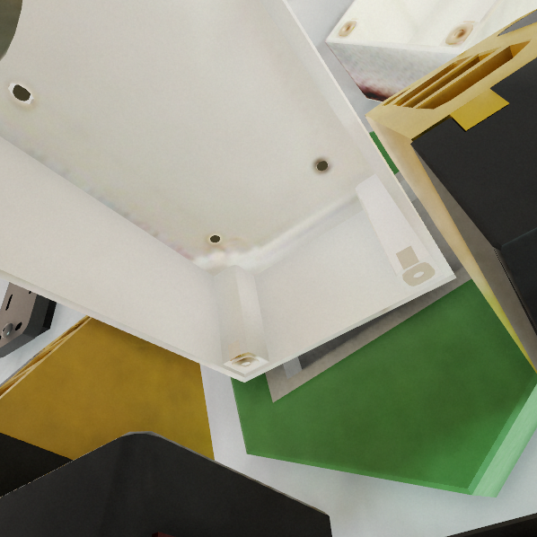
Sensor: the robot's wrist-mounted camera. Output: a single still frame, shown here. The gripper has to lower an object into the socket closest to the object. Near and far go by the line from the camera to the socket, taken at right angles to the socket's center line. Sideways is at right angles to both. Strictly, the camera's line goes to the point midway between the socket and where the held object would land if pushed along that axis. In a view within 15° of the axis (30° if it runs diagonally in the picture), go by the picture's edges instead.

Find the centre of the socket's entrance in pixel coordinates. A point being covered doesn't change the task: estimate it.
[353, 273]
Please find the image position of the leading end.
[322, 285]
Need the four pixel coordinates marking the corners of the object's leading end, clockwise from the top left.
[230, 290], [402, 185], [456, 277], [244, 382]
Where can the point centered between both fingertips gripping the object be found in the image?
[259, 215]
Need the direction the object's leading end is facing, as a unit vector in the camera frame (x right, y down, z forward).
[0.57, 0.42, 0.70]
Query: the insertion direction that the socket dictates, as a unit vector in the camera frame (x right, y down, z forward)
[0.62, 0.39, 0.68]
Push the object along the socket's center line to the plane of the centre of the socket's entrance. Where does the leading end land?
[339, 297]
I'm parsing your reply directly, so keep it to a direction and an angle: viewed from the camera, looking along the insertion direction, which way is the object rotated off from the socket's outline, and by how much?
clockwise 5.5°
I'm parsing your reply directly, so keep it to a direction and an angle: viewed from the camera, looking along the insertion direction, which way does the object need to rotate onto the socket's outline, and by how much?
counterclockwise 5.5°
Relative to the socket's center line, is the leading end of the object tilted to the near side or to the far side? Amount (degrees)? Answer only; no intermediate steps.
1.3° to the far side
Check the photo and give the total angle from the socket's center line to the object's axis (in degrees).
3.2
